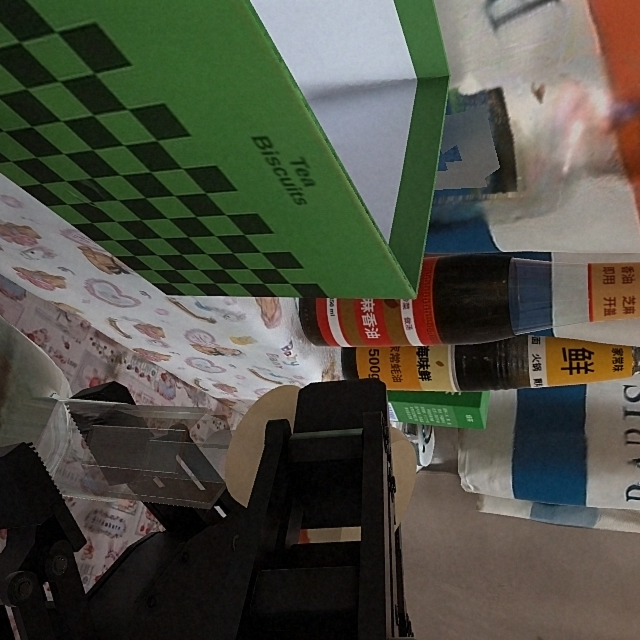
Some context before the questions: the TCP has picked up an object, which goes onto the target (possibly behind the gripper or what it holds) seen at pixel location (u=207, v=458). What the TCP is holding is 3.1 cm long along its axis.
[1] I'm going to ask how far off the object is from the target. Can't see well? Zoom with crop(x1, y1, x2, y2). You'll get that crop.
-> crop(140, 330, 350, 540)
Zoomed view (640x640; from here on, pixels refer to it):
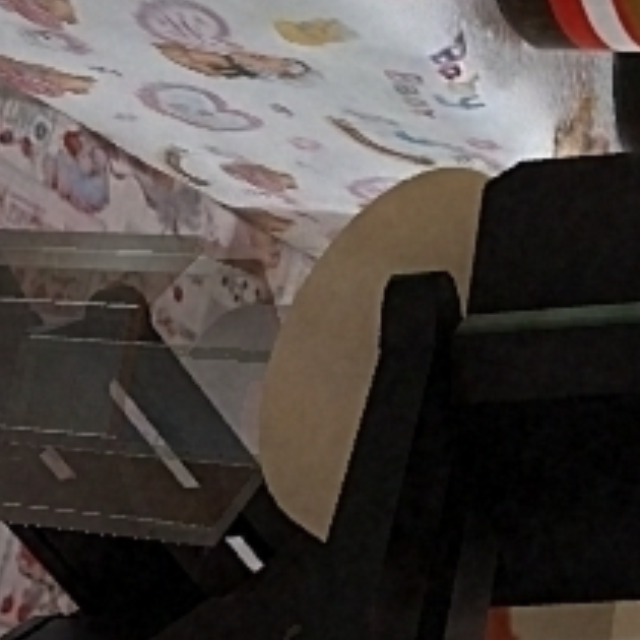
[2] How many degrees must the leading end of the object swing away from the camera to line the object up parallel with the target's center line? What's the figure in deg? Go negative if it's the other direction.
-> -9
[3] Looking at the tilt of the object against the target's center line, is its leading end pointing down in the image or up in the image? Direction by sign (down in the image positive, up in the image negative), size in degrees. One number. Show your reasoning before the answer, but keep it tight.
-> Leading end at (403, 349)
10 mm back along its center line: (499, 401)
If it were straight, that would be at (519, 356)
The difference has a component of 46.6 px down in the image
At about 13.68 px/mm, that's 46.6 / 13.68 = 3.4 mm
Its rear end leans asin(3.4 / 10) = 20° that way, so its leading end points up in the image
=> -20
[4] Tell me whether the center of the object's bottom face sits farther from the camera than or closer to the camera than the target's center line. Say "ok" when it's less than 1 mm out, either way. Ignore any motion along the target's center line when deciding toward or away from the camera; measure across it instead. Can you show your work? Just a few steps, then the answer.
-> Leading end at (403, 349), target at (206, 390)
Gap along the axis ≈ 15.3 mm
Pushed straight on, it lands at (238, 339)
Its miss has a component of 25.4 px farther from the camera
Scale that way ≈ 7.05 px/mm
Offset = 25.4 / 7.05 = 3.6 mm
=> Farther
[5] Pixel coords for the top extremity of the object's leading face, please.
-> (470, 167)
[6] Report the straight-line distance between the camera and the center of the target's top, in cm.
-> 14.5 cm
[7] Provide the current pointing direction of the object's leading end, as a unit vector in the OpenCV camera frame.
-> [-0.77, -0.27, 0.58]
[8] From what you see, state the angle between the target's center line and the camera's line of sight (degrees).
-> 56°
